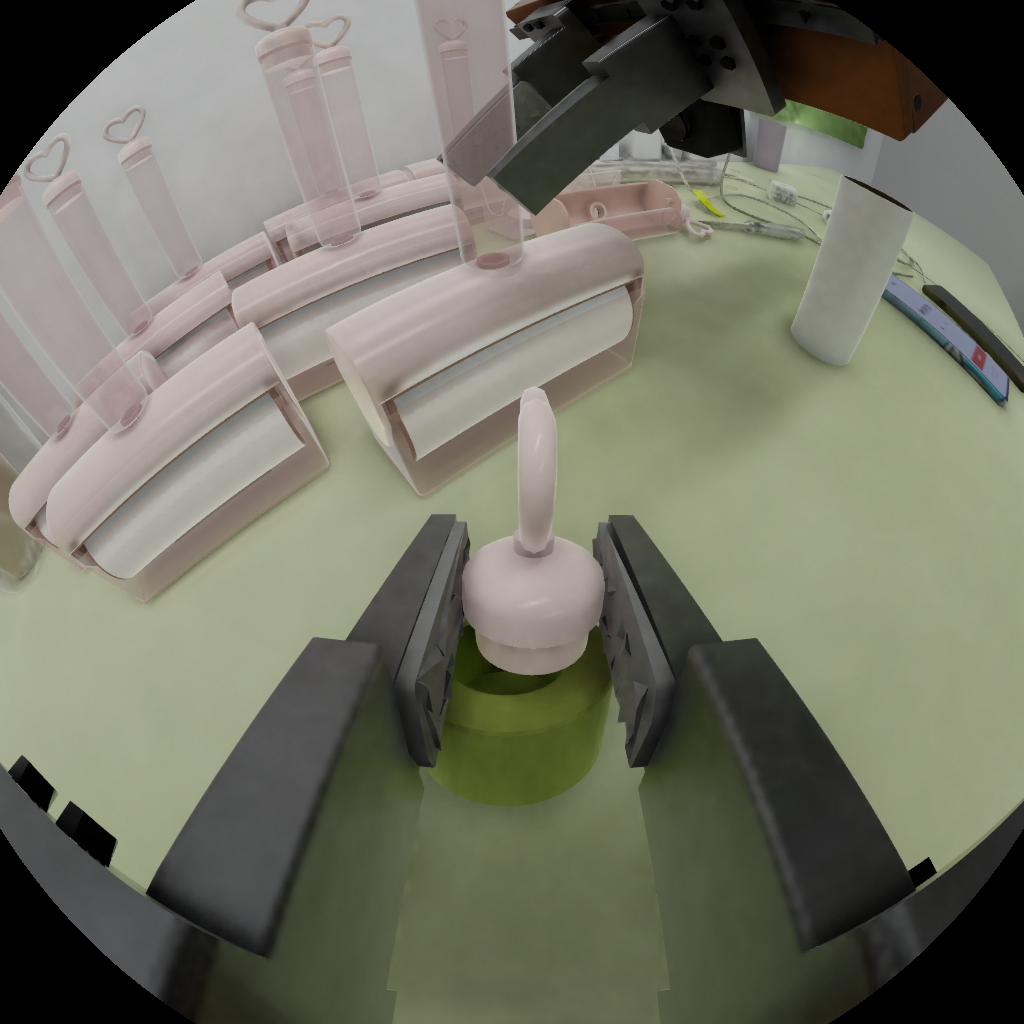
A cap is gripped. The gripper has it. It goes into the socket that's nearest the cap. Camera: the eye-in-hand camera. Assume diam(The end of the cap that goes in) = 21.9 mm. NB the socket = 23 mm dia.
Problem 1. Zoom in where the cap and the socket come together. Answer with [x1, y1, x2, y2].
[150, 320, 700, 870]
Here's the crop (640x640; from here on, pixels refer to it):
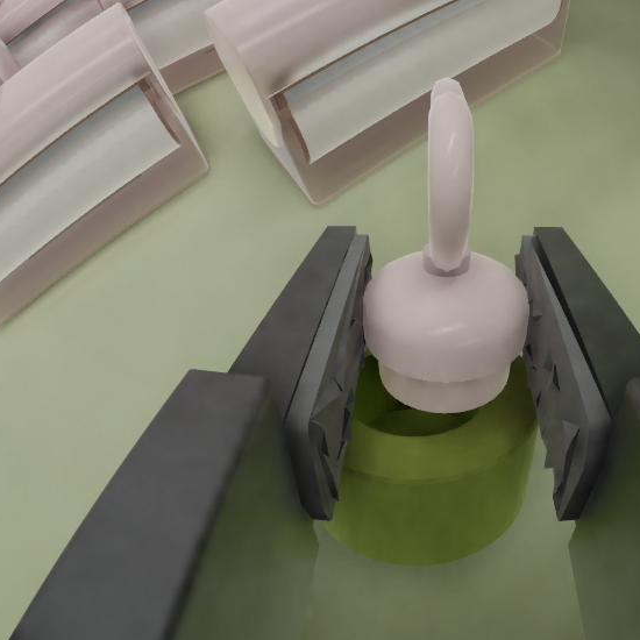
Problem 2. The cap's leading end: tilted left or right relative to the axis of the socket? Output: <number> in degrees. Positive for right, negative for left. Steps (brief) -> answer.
Leading end at [444, 367]
30 mm back along its center line: [447, 164]
If it were straight, that would be at [446, 160]
The difference has a component of 1.1 px right
At about 8.47 px/mm, that's 1.1 / 8.47 = 0.1 mm
Its rear end leans asin(0.1 / 30) = 0° that way
Final answer: 0
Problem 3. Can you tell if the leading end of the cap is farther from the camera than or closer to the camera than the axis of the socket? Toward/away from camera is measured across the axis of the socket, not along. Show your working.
Leading end at [444, 367], socket at [414, 385]
Gap along the axis ≈ 5.7 mm
Pushed straight in, it lands at [443, 397]
Its miss has a component of 12.2 px closer to the camera
Scale that way ≈ 4.05 px/mm
Offset = 12.2 / 4.05 = 3.0 mm
Final answer: Closer
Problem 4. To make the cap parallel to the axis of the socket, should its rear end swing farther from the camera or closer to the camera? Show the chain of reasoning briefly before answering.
If it were straight, the cap would be seen about 54° from end-on
It's seen about 50° from end-on
Its rear end leans 54 - 50 = 4° closer to the camera, so its leading end points farther from the camera
Final answer: Farther
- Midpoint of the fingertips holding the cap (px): [444, 276]
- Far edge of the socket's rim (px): [416, 345]
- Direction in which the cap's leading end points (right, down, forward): [0.01, 0.92, 0.39]
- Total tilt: 4 degrees
